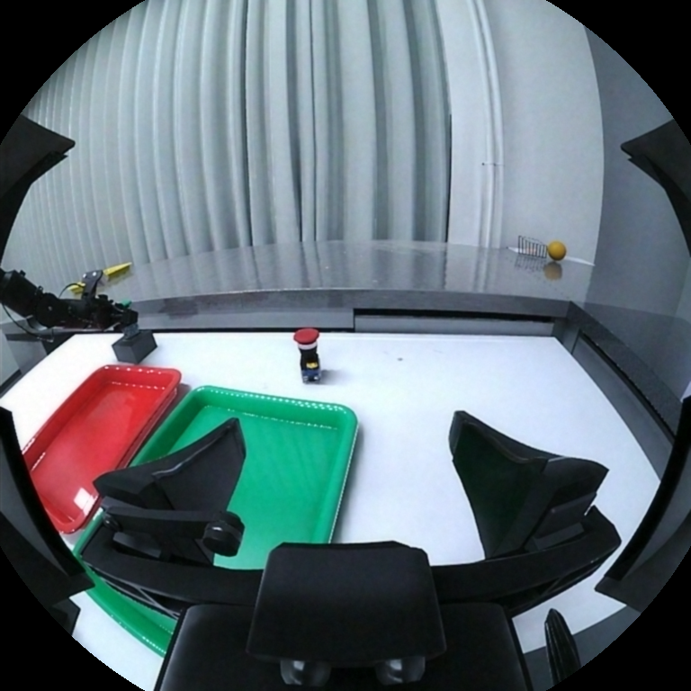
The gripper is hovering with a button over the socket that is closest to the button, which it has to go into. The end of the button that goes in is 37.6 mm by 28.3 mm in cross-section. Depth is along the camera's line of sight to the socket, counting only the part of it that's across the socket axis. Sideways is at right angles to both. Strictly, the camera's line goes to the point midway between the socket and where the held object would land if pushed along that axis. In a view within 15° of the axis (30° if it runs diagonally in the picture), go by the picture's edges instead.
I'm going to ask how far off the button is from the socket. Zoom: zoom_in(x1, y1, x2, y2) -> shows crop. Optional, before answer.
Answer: zoom_in(70, 260, 170, 360)
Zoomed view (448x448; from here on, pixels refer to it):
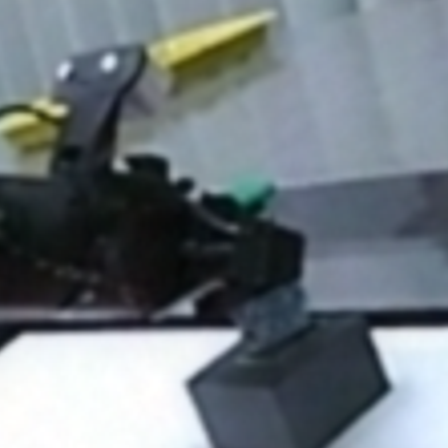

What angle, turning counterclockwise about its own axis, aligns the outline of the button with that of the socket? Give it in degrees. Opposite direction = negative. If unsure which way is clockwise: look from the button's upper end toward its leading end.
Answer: 13

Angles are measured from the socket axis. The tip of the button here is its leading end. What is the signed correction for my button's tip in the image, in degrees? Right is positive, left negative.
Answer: 6°

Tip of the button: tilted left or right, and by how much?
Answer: Left by 6°
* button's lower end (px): (274, 331)

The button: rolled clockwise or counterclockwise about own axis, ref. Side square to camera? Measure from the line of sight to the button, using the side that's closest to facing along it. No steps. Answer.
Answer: counterclockwise
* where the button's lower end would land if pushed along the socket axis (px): (277, 338)

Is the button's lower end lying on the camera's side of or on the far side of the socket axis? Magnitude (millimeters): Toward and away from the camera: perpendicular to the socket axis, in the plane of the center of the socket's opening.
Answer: Hard to tell from this view: probably between 2.0 mm to the far side and 29.0 mm to the far side. A closer look or another angle would help.
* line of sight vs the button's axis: 72°
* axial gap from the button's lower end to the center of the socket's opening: 3.9 mm
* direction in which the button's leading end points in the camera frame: [-0.03, 0.89, 0.45]
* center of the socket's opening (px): (282, 341)
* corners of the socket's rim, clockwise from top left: (240, 359), (291, 321), (324, 322), (273, 361)
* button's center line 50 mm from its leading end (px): (250, 238)
